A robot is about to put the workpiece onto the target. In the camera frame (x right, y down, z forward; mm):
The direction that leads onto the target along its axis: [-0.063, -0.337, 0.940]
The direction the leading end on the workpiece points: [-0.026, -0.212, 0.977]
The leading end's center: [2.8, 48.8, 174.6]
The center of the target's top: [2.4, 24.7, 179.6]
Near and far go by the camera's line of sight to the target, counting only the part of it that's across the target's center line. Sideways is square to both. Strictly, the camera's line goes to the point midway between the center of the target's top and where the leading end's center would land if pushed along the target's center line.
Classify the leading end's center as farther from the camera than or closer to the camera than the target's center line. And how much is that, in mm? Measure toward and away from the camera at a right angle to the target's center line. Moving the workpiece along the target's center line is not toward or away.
Farther, 20.7 mm
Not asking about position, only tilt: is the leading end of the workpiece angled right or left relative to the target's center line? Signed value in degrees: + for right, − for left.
1
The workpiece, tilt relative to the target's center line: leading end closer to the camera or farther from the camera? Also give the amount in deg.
Farther, 8°
